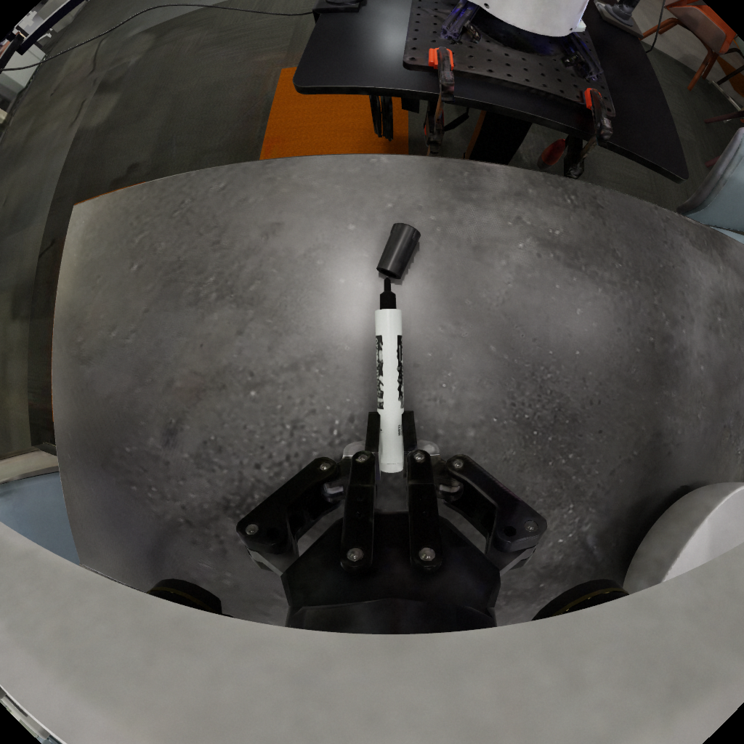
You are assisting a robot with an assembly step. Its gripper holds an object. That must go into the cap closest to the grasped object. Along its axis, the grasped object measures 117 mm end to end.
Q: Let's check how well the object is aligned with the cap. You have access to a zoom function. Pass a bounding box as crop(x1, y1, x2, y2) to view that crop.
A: crop(330, 240, 430, 340)
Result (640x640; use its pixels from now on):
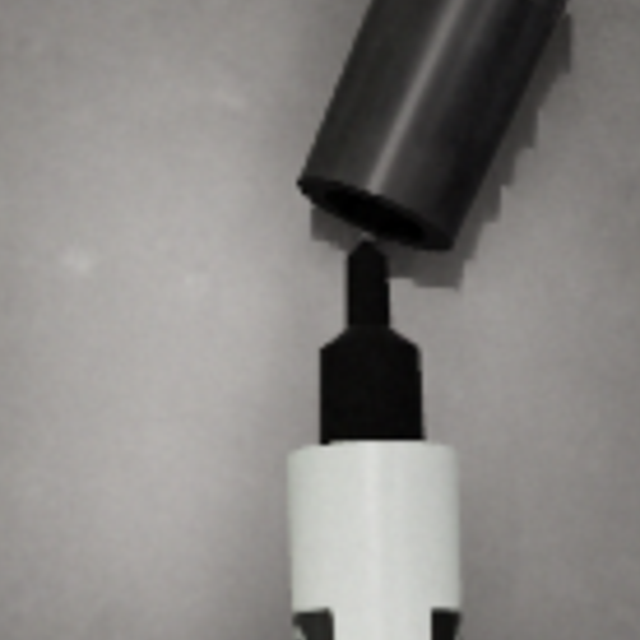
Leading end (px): (365, 237)
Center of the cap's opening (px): (374, 215)
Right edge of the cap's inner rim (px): (426, 237)
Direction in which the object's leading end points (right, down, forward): [-0.02, -1.00, -0.03]
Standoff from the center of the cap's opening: 3 mm
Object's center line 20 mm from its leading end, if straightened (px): (283, 428)
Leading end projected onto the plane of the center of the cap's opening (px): (377, 210)

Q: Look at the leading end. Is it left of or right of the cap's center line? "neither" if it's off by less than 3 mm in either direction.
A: neither

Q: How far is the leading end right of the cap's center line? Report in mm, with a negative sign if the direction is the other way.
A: 0

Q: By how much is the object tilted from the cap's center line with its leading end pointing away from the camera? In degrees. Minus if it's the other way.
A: 3

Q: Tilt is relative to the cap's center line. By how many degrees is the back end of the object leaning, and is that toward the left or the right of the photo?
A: 24°, toward the right.

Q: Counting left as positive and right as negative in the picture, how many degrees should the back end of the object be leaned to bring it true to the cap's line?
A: 24°
